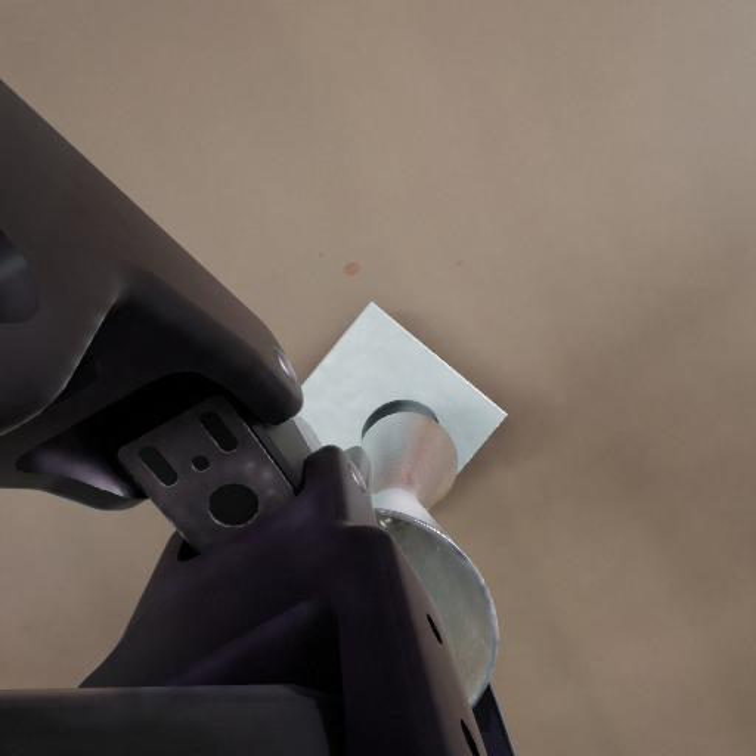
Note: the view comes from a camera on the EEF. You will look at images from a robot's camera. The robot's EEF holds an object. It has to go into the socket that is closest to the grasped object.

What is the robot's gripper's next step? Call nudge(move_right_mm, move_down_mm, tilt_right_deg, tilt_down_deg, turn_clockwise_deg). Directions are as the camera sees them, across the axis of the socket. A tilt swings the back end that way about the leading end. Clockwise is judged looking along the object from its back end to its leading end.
nudge(0.3, -1.7, 7, -4, 0)
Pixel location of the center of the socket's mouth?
(403,443)
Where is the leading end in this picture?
(407,461)
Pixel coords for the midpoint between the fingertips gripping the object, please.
(381,572)
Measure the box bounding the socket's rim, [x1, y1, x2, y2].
[360, 399, 447, 486]
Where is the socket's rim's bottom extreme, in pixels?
(403,487)
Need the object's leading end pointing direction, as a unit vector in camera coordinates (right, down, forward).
[0.12, -0.10, 0.99]
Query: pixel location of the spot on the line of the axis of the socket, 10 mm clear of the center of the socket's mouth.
(404,447)
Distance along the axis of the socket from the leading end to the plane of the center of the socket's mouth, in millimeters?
Unclear from nearly end-on: roughly 32 to 57 mm. A side view would settle it.
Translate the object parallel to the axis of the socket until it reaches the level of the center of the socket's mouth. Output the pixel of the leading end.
(403,447)
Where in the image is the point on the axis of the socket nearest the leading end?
(408,457)
